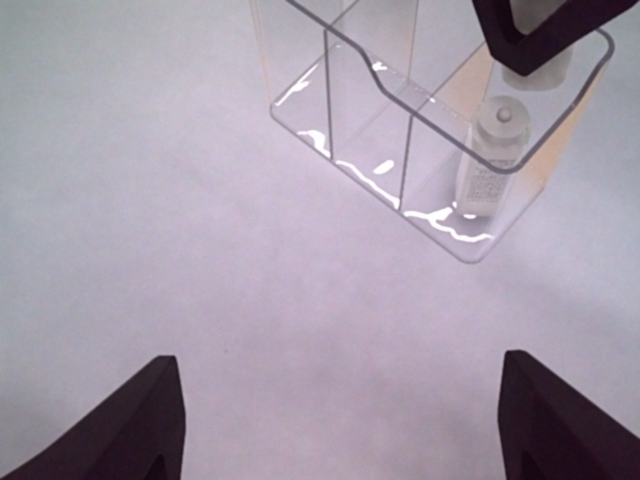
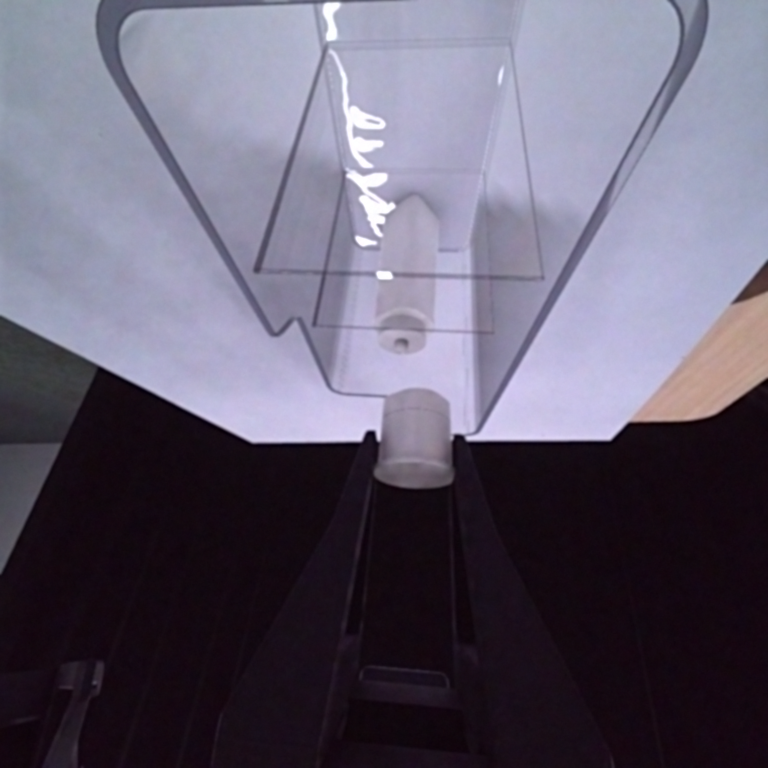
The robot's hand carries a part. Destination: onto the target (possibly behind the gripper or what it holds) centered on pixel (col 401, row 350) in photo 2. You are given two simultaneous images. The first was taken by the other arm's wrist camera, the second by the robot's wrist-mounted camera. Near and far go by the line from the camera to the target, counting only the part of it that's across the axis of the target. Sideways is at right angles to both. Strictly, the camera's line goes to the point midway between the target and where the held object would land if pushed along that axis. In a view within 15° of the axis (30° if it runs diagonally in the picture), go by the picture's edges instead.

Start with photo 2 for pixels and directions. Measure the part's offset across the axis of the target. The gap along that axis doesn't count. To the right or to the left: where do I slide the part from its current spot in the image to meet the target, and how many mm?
To the left, 7 mm
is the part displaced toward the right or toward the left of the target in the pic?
toward the right
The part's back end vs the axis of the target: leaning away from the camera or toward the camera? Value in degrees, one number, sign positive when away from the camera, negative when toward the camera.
-6.3
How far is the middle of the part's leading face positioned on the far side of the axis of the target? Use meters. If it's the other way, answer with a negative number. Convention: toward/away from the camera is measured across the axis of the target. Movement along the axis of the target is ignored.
+0.002
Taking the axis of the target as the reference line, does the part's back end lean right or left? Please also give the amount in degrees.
right, 0.7 degrees
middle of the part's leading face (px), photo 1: (533, 66)
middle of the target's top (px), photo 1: (505, 110)
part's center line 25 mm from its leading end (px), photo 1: (543, 13)
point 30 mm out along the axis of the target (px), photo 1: (522, 60)
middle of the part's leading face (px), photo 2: (416, 405)
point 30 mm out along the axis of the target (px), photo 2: (395, 424)
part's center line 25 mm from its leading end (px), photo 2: (414, 472)
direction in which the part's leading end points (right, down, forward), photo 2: [0.07, -0.85, 0.53]
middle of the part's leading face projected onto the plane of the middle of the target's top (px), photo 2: (418, 353)
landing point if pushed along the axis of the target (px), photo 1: (520, 101)
